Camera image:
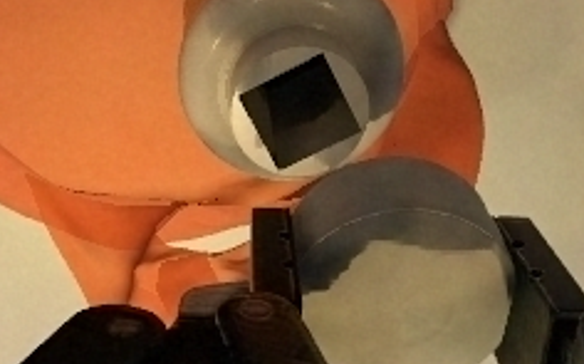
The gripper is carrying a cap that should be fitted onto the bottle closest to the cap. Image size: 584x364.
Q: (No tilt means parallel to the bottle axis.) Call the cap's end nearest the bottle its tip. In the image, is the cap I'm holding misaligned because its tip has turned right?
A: Yes
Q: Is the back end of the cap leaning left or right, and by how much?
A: Left, 4°
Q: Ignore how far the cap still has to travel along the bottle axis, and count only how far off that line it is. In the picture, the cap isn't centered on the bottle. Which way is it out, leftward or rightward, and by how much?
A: Rightward, 9 mm
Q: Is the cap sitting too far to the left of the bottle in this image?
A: No
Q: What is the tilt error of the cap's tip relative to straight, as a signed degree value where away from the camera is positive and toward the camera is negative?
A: -4°
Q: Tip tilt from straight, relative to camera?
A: 4° toward the camera.
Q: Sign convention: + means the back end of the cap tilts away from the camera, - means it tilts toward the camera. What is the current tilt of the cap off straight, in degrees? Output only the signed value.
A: +4
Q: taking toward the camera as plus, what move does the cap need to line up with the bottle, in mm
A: +14 mm
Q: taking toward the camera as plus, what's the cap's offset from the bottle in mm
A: -14 mm
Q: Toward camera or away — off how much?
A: 14 mm away from the camera.
